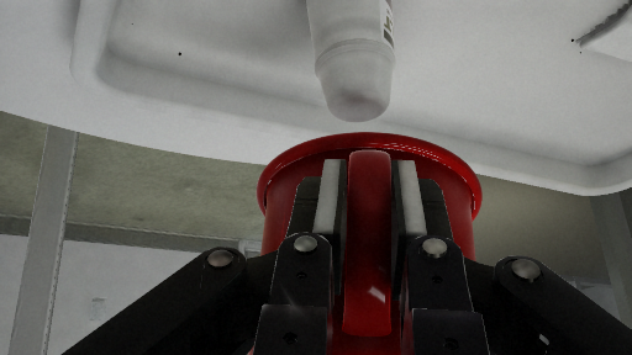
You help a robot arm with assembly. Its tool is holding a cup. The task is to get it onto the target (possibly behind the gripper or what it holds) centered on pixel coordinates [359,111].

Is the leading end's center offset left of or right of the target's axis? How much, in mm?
Right, 0.2 mm
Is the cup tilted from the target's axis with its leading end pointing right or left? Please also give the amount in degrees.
Right, 5 degrees
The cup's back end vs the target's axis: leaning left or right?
Left
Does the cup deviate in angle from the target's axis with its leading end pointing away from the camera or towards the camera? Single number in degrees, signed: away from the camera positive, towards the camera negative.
11
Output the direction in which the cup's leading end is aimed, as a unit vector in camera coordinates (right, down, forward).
[0.06, -0.83, 0.56]
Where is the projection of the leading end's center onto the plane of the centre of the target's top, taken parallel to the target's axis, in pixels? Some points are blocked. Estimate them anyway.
(359, 111)
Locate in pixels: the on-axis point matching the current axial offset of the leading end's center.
(366, 196)
